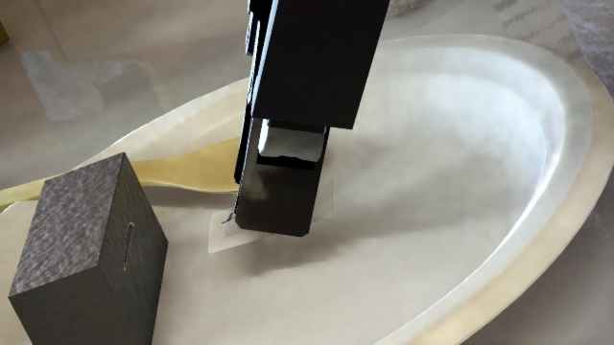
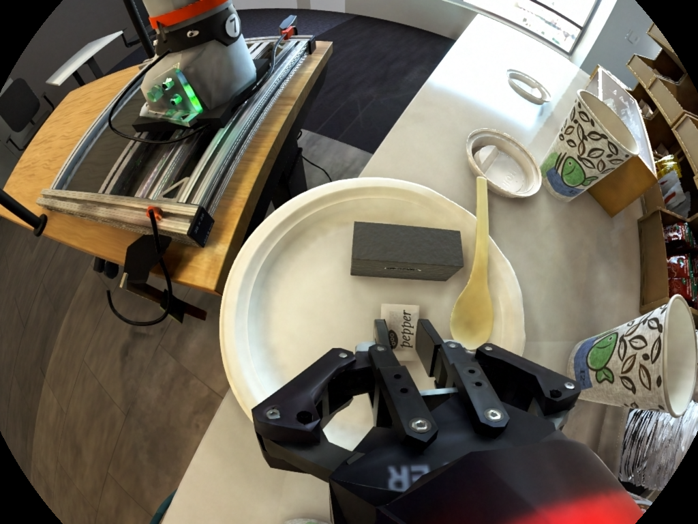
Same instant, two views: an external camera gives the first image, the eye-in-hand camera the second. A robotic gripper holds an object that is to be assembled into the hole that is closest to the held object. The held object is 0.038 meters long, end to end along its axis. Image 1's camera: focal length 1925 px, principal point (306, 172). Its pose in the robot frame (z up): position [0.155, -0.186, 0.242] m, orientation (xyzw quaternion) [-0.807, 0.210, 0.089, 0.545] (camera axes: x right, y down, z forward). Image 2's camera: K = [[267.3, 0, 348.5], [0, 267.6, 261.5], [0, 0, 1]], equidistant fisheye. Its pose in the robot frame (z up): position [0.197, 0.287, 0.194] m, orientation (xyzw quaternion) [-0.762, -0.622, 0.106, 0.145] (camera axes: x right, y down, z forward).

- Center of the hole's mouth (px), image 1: (127, 243)
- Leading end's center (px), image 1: (210, 231)
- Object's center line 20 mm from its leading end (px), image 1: (274, 211)
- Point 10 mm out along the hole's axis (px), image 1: (158, 231)
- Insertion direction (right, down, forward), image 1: [-0.93, 0.33, 0.16]
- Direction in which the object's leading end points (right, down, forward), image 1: [-0.95, 0.29, 0.14]
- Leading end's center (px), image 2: (400, 304)
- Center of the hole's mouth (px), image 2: (400, 268)
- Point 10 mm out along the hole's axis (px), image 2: (400, 282)
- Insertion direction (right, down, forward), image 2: [0.07, -0.93, 0.35]
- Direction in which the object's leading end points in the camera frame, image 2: [0.07, -0.95, 0.30]
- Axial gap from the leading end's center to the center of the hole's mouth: 23.6 mm
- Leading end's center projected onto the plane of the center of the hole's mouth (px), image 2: (401, 271)
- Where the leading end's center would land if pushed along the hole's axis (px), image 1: (136, 258)
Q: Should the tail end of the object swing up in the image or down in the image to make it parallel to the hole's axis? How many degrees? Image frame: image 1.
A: 2.7° up
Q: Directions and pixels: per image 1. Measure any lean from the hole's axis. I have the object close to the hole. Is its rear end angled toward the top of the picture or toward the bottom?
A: Bottom
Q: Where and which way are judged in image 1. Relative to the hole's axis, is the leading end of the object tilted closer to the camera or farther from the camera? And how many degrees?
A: 1.2° closer
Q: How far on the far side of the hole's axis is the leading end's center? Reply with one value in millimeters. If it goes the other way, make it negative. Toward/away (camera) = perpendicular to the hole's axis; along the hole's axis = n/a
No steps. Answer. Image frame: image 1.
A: 4.0
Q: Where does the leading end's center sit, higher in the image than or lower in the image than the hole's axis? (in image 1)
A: Lower
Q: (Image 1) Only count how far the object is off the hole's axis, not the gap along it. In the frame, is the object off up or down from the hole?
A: down
